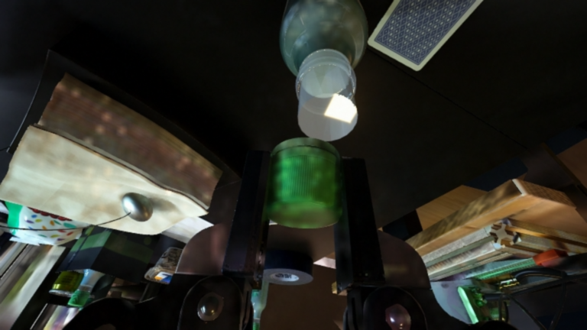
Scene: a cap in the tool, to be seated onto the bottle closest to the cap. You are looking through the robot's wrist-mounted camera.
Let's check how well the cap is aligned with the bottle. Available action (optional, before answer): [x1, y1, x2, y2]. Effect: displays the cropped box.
[200, 70, 390, 260]
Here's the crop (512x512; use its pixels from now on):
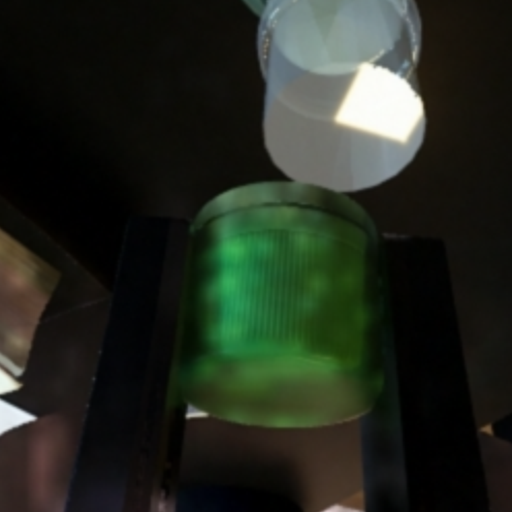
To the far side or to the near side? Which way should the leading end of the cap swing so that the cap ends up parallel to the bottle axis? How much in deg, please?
far side, 8°
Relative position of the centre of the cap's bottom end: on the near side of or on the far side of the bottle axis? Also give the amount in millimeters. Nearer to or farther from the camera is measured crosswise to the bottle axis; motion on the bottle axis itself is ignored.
far side, 11.1 mm
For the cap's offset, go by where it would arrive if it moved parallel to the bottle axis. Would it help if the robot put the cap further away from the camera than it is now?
No
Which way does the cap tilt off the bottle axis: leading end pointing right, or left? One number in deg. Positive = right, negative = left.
1
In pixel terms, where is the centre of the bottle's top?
(343, 134)
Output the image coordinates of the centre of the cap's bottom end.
(283, 238)
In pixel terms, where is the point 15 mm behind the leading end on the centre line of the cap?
(279, 338)
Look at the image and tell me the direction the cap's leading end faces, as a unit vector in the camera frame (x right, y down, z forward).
[0.06, -0.84, 0.54]
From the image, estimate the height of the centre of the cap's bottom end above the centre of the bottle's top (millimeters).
8.2 mm
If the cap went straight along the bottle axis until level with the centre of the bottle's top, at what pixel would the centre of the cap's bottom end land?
(284, 197)
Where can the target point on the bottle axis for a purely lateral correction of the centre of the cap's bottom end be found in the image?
(346, 175)
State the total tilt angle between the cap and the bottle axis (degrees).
8°
